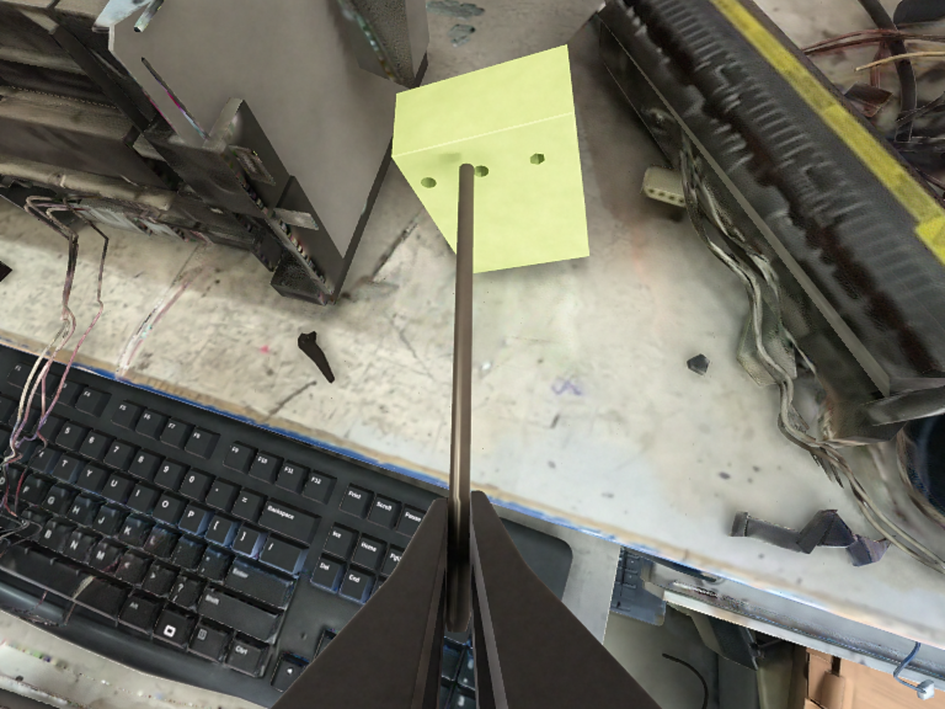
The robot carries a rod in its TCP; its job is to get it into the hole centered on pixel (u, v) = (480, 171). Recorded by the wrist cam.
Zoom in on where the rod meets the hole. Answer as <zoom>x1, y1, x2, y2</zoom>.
<zoom>330, 100, 520, 290</zoom>
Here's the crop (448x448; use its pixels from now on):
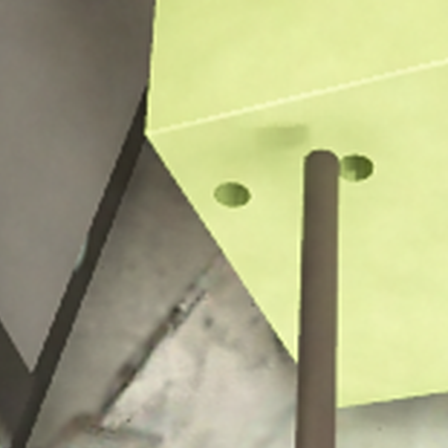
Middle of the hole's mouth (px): (355, 168)
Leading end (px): (321, 163)
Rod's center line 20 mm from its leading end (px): (319, 268)
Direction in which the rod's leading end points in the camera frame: [0.01, -0.92, 0.38]
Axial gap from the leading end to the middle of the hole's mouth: 7.7 mm
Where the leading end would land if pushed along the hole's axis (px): (322, 122)
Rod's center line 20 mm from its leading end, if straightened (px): (320, 275)

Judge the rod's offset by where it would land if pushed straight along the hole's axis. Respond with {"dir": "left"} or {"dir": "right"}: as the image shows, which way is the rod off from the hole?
{"dir": "left"}

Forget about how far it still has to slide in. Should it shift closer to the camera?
No

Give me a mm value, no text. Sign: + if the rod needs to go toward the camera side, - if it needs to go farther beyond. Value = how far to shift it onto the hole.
-9.9

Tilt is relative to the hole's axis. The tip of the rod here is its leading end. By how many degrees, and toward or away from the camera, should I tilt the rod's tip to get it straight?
4.1 degrees, toward the camera.

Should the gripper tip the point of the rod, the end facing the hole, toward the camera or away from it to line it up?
Toward the camera
